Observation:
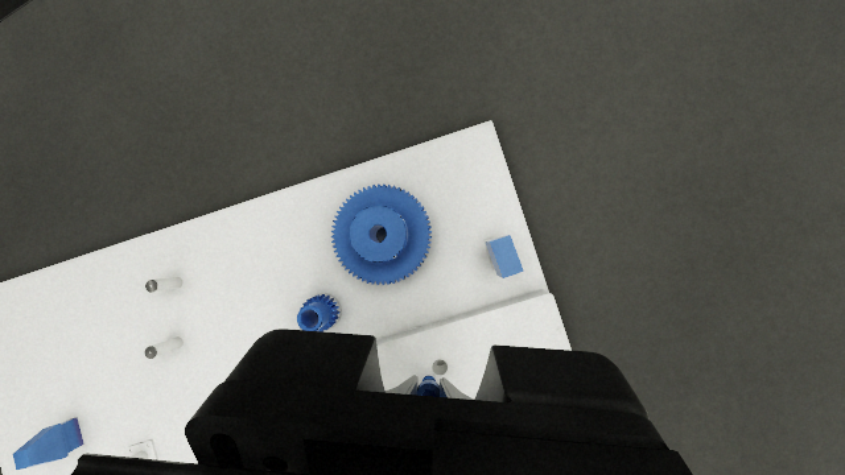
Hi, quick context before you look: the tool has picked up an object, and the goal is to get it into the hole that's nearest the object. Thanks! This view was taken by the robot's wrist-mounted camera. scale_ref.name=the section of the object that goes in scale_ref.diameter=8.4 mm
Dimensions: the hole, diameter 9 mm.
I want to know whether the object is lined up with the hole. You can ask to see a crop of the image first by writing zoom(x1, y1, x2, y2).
zoom(370, 320, 510, 460)
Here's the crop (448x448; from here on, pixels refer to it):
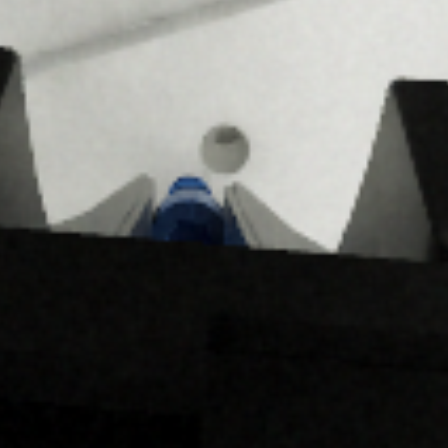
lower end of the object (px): (189, 199)
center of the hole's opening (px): (224, 149)
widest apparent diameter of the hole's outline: 50 px
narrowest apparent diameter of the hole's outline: 48 px
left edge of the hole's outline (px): (199, 148)
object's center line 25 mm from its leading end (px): (186, 237)
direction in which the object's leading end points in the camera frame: [0.04, 0.24, 0.97]
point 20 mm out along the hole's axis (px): (224, 199)
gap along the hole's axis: 5 mm
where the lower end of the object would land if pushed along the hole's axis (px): (190, 187)

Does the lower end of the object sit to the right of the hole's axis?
no

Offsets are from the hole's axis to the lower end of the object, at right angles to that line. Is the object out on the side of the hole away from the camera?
Yes

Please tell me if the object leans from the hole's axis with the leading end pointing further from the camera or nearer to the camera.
further

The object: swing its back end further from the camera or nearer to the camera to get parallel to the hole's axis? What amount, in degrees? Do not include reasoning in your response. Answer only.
further, 12°
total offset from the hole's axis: 9 mm
